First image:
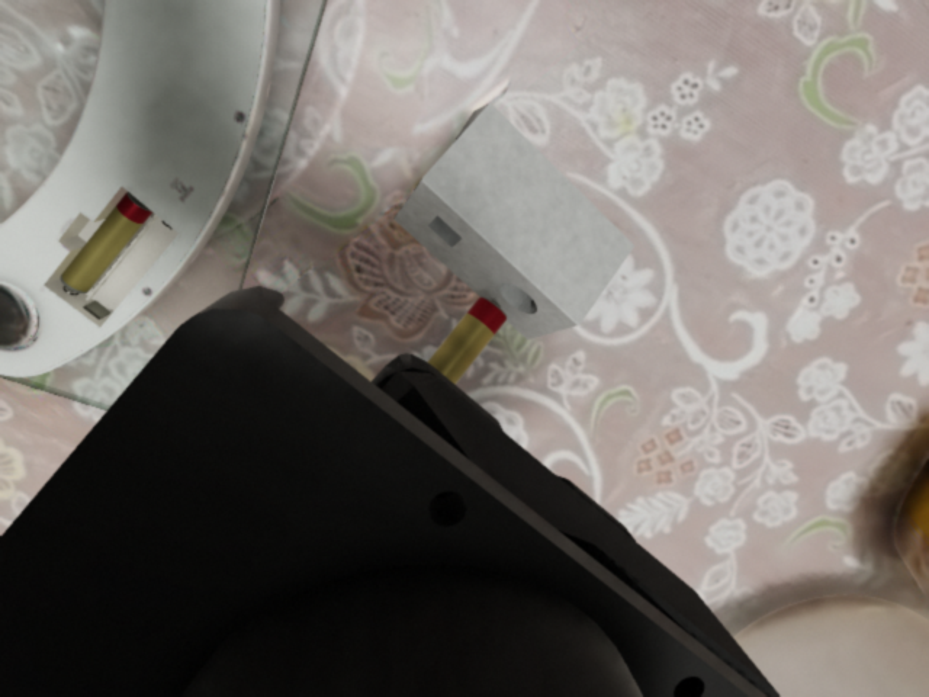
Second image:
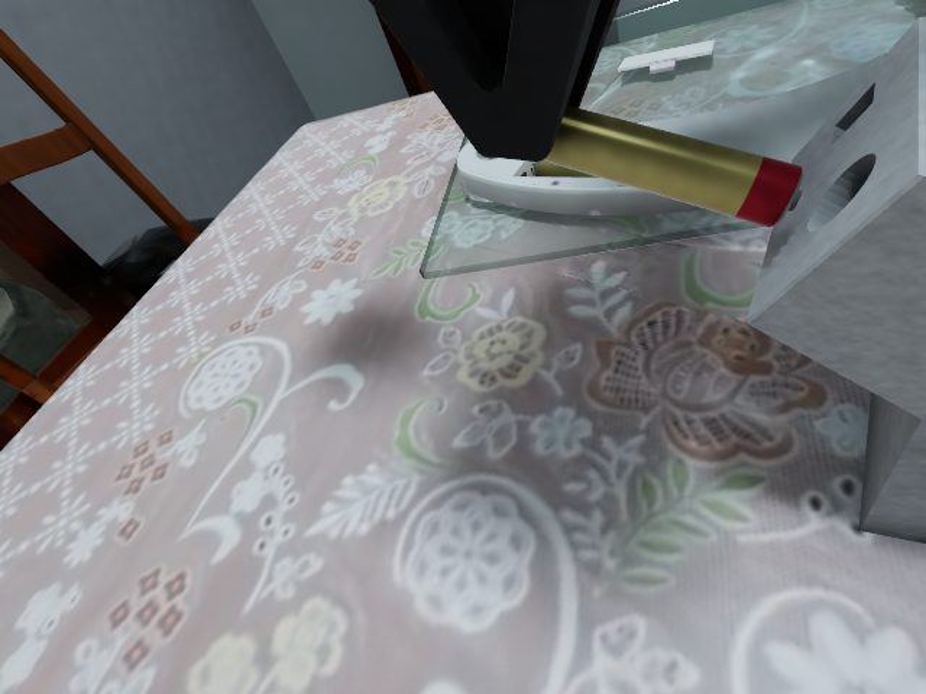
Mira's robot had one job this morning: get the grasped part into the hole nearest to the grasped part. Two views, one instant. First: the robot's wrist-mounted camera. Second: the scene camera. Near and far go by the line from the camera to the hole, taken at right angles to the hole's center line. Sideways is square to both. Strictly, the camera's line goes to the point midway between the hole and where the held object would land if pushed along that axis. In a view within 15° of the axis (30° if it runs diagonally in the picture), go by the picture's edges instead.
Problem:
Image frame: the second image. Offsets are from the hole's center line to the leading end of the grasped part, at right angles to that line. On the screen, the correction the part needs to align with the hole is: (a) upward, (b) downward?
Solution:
(a) upward

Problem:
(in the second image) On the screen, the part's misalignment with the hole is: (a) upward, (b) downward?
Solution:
(b) downward

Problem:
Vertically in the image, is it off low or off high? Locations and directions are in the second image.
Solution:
Low

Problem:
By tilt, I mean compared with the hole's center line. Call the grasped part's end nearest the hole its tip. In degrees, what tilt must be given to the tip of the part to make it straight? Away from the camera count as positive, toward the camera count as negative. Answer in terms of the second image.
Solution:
+4°

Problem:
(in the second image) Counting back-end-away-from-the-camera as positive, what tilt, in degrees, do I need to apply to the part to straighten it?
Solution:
-4 degrees

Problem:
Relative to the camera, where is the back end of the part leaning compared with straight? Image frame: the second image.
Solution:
Away from the camera

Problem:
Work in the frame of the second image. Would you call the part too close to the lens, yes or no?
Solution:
No

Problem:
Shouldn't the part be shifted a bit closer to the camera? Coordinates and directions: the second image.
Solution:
Yes

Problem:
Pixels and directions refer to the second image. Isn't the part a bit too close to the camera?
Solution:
No

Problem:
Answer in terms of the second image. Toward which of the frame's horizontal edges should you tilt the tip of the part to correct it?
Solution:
Toward the bottom edge

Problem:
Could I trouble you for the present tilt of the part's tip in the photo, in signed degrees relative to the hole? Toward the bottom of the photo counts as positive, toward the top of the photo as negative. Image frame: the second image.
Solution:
-11°

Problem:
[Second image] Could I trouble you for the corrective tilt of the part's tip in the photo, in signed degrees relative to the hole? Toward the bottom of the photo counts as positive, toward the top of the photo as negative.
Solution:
+11°
